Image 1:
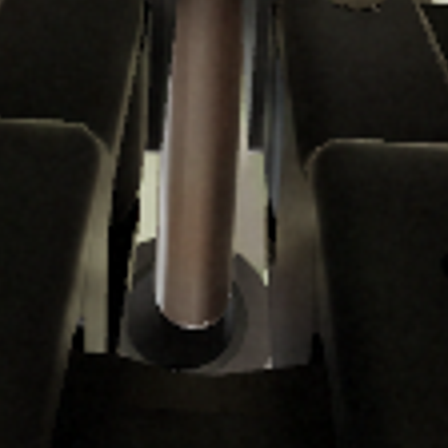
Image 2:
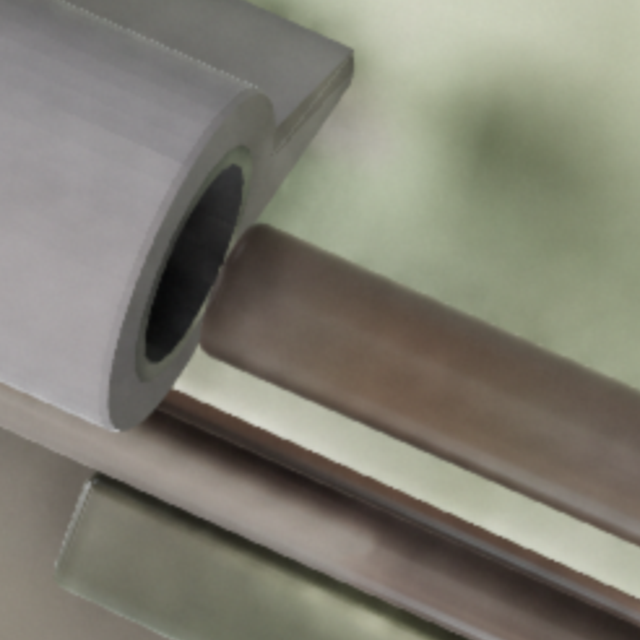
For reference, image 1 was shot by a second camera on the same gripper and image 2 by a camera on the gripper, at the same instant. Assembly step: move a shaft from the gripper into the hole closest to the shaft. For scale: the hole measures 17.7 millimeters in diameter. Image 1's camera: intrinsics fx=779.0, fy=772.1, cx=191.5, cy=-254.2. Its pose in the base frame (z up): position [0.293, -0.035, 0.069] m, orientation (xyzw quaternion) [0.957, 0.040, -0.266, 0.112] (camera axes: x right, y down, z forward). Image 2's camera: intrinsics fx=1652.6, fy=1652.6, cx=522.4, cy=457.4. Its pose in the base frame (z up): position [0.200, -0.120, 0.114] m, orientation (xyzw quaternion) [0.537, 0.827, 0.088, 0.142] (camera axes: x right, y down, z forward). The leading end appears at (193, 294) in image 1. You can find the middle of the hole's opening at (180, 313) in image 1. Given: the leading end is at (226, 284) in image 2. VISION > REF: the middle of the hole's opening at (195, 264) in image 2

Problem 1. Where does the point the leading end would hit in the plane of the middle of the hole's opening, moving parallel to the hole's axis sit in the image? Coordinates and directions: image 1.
(192, 307)

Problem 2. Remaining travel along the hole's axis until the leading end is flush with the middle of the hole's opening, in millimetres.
2.5 mm

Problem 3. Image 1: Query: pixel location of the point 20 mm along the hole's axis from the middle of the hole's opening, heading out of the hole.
(182, 209)

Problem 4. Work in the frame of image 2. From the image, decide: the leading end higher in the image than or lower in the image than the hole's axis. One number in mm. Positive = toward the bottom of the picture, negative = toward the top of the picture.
+0.4

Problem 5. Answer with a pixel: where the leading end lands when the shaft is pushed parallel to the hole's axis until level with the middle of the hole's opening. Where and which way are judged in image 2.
(199, 272)

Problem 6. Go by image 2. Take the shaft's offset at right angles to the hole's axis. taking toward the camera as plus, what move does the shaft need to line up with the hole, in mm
+2.2 mm

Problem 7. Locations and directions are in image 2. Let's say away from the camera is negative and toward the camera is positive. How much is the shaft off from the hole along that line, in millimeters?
-2.2 mm

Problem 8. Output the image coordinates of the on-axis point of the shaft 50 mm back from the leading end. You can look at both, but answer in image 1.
(204, 13)
